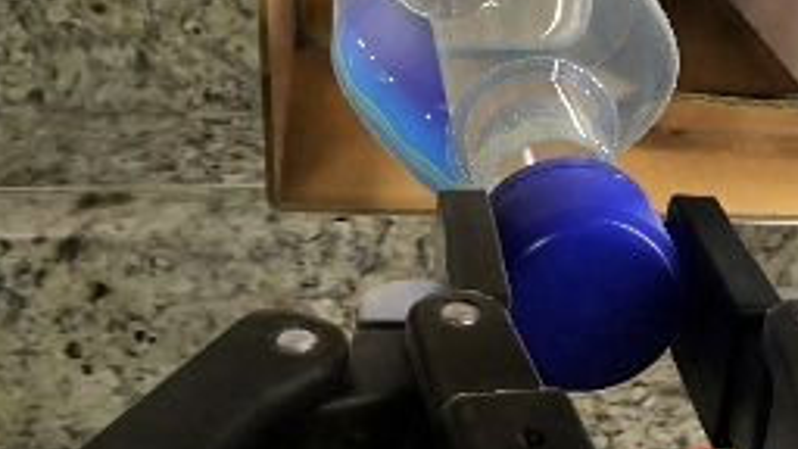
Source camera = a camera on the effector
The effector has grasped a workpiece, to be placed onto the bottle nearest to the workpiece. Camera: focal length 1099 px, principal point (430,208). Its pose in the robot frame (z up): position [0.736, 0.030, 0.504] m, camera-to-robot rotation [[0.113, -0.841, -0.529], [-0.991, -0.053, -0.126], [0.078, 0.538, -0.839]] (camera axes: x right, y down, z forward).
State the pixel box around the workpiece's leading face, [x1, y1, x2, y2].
[468, 156, 658, 327]
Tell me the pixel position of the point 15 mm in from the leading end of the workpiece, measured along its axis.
(579,288)
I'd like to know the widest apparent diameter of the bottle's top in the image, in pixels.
148
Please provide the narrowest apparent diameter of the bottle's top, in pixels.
122
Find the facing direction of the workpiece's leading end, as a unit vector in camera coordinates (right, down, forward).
[-0.04, -0.40, 0.91]
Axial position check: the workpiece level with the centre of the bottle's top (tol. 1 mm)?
No
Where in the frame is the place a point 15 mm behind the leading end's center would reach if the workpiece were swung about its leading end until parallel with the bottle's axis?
(581,302)
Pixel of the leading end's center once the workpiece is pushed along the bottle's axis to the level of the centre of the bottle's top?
(548,197)
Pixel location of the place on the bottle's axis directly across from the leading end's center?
(566,244)
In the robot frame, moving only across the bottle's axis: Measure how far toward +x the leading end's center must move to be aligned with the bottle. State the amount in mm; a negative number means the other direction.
0
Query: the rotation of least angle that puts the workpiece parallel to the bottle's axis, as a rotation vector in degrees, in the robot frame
[3, -9, 0]
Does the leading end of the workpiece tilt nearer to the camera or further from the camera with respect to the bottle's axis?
Further
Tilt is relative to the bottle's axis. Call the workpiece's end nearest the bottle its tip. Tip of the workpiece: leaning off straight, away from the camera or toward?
Away
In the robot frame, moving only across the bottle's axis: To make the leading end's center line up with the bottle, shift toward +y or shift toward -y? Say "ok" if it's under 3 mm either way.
ok
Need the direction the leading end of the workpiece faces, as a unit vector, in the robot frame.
[-0.15, -0.05, -0.99]
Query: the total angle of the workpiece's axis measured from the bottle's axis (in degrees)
9.1
